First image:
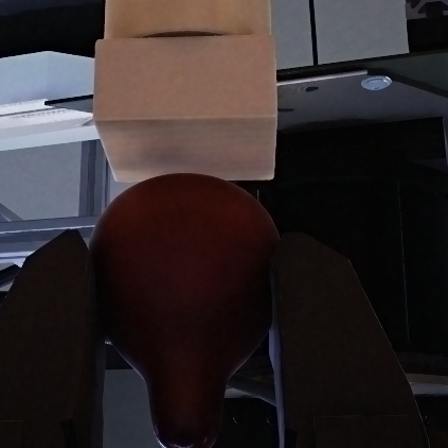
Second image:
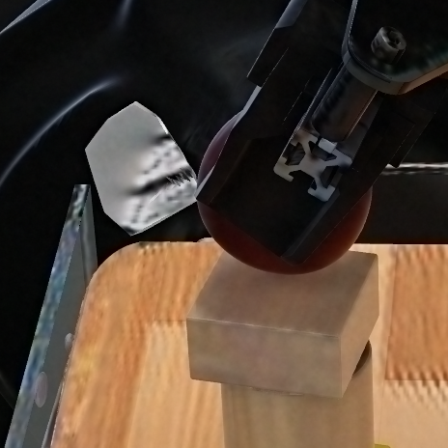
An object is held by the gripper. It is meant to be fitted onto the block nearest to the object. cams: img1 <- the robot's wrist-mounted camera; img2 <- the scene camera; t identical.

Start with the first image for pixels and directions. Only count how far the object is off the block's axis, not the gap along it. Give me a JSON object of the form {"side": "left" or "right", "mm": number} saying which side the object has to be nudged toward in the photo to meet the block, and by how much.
{"side": "right", "mm": 0.7}
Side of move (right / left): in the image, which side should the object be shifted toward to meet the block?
Right
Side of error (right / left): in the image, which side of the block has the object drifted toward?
Left
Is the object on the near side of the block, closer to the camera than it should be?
No
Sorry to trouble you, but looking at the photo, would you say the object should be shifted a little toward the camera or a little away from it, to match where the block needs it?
toward
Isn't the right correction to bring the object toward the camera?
Yes
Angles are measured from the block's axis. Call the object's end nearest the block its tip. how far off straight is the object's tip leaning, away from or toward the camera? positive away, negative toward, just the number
+21°
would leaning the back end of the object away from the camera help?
yes
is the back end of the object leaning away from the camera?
no
